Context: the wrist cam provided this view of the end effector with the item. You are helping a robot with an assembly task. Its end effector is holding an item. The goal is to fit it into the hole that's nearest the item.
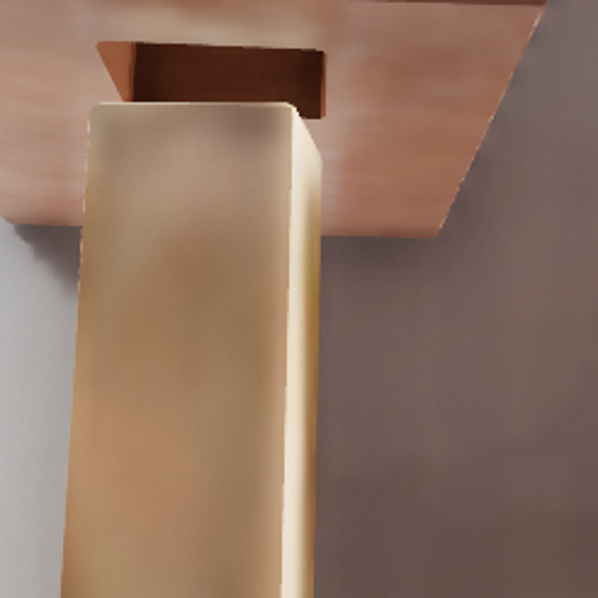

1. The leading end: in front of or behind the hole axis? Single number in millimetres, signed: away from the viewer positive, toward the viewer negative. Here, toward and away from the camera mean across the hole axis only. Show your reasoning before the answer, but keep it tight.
Leading end at [212, 126], hole at [218, 83]
Gap along the axis ≈ 3.3 mm
Pushed straight in, it lands at [214, 90]
Its miss has a component of 7.8 px away from the viewer
Scale that way ≈ 3.27 px/mm
Offset = 7.8 / 3.27 = 2.4 mm
Answer: 2.4

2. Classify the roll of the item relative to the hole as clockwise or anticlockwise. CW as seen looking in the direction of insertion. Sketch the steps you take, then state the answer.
Across its leading end, its midline runs from [117, 126] to [310, 126]
Matched to the hole, that would run from [114, 123] to [311, 128]
So it's rolled about 7° anticlockwise
Answer: Anticlockwise

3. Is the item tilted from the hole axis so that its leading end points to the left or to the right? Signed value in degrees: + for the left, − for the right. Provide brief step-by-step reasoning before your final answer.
Leading end at [212, 126]
30 mm back along its center line: [198, 472]
If it were straight, that would be at [193, 472]
The difference has a component of 4.7 px to the right
At about 11.92 px/mm, that's 4.7 / 11.92 = 0.4 mm
Its back end leans asin(0.4 / 30) = 1° that way, so its leading end points to the left
Answer: 1

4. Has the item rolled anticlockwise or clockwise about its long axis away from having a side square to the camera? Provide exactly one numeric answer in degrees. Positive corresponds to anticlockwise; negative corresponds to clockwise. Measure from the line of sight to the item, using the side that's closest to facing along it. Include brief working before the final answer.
Across its leading end, its midline runs from [117, 126] to [310, 126]
Square to the camera, that would run from [113, 121] to [311, 130]
So it's rolled about 12° anticlockwise
Answer: 12

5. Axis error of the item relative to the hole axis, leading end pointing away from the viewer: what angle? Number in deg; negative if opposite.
-2

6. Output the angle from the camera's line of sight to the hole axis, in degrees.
73

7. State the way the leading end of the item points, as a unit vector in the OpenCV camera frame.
[0.03, -0.98, 0.20]

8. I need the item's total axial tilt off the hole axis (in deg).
2
